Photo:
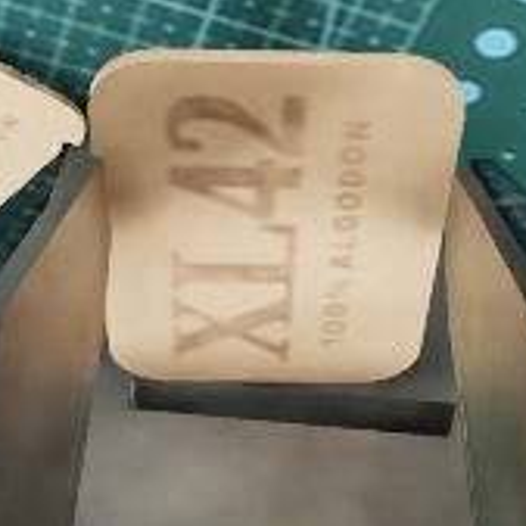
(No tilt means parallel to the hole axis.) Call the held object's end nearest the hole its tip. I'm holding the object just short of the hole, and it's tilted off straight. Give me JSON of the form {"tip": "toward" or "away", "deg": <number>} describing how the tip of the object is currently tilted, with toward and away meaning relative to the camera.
{"tip": "toward", "deg": 2}
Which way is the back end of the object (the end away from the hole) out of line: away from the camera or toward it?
Away from the camera
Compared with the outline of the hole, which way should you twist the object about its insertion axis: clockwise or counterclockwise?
Twist it clockwise.
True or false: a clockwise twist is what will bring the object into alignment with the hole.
True
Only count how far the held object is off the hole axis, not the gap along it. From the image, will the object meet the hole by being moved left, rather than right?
No
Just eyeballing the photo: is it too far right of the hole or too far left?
It's too far left.
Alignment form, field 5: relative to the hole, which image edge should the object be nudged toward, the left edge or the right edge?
Right edge
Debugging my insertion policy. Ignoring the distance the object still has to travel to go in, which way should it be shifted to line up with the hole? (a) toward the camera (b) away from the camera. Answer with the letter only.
a
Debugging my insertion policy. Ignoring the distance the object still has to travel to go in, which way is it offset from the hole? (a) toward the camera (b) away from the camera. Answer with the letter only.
b
